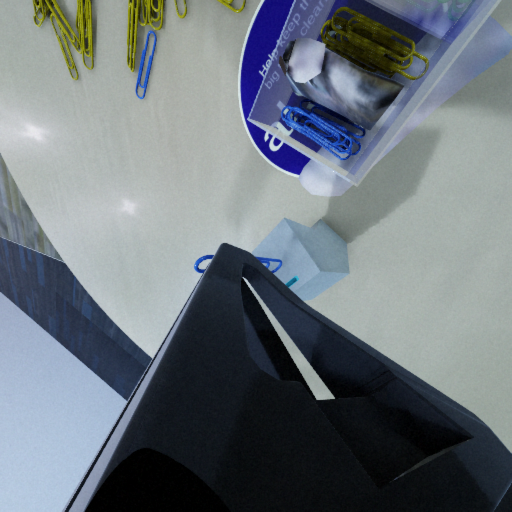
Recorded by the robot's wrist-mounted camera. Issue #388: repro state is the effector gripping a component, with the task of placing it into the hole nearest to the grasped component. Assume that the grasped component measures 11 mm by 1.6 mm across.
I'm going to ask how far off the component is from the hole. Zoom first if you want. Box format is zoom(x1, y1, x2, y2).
zoom(240, 220, 340, 320)
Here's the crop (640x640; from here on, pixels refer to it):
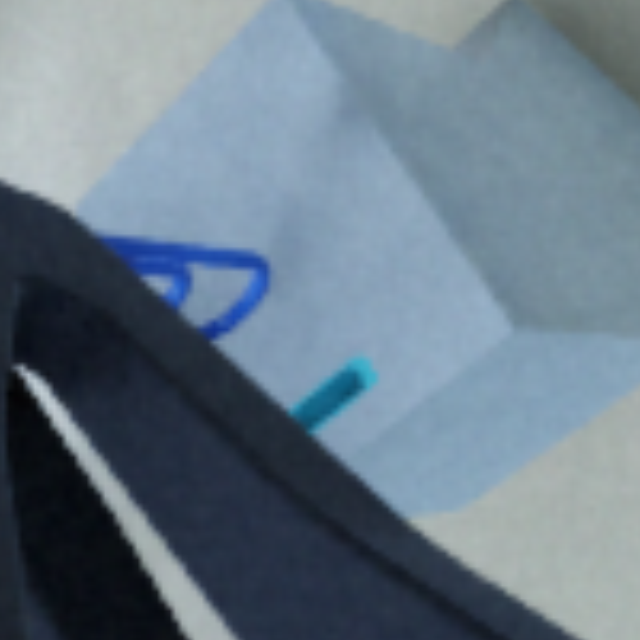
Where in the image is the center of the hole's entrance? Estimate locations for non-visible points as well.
(311, 413)
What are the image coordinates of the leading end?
(253, 303)
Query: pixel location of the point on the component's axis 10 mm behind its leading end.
(177, 298)
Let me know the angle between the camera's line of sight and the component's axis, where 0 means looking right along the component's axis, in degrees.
37 degrees
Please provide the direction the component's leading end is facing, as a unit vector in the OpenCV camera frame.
[0.68, 0.08, 0.73]
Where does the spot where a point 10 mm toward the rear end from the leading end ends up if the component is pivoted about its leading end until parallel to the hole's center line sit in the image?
(178, 297)
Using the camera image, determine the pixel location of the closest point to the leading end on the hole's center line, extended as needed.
(293, 414)
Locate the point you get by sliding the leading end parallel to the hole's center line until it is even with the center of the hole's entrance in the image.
(271, 304)
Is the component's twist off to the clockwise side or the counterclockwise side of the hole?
counterclockwise
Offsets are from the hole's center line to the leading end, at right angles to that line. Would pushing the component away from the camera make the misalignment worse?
Yes
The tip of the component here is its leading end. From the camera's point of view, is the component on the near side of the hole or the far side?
The far side.
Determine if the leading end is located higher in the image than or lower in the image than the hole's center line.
higher
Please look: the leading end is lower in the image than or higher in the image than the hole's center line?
higher
